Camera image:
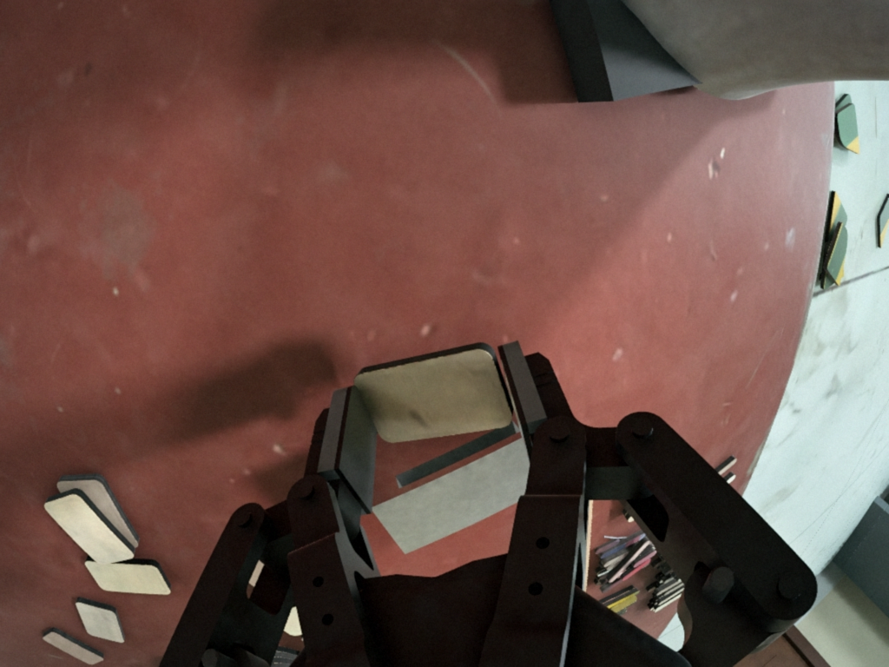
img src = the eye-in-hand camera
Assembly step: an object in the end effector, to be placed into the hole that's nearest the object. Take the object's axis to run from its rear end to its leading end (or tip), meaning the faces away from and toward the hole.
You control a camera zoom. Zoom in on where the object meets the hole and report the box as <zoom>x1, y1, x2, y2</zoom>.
<zoom>290, 290, 580, 580</zoom>
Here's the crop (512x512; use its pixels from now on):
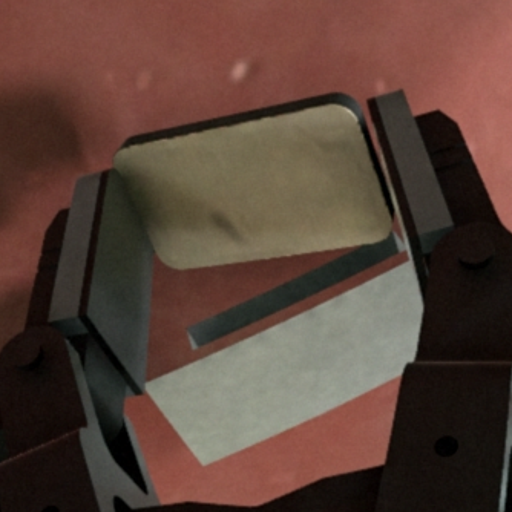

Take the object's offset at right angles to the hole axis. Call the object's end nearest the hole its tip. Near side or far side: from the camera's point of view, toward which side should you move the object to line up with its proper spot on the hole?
Far side

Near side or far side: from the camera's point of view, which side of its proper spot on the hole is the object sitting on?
Near side

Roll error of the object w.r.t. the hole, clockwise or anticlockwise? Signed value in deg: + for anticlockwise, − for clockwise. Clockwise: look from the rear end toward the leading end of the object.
-29

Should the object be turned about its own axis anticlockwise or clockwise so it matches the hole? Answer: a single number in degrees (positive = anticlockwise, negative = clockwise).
+29

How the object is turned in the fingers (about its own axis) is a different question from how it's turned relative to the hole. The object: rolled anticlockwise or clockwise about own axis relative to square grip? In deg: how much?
clockwise, 15 deg

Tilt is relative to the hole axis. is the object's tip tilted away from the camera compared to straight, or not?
no

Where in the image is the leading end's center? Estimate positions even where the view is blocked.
(277, 250)

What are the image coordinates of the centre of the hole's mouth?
(295, 290)

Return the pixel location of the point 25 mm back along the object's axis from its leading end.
(230, 139)

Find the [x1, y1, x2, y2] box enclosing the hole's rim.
[185, 230, 407, 350]

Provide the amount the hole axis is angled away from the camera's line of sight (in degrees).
45 deg

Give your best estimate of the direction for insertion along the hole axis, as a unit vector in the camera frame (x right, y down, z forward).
[0.30, 0.82, 0.49]

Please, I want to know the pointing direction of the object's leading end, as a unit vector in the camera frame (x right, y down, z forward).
[0.34, 0.88, 0.35]

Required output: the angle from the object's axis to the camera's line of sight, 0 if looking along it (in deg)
58 deg

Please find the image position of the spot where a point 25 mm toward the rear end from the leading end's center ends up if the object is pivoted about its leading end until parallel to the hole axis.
(233, 149)

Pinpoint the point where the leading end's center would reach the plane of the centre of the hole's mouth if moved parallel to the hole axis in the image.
(305, 312)
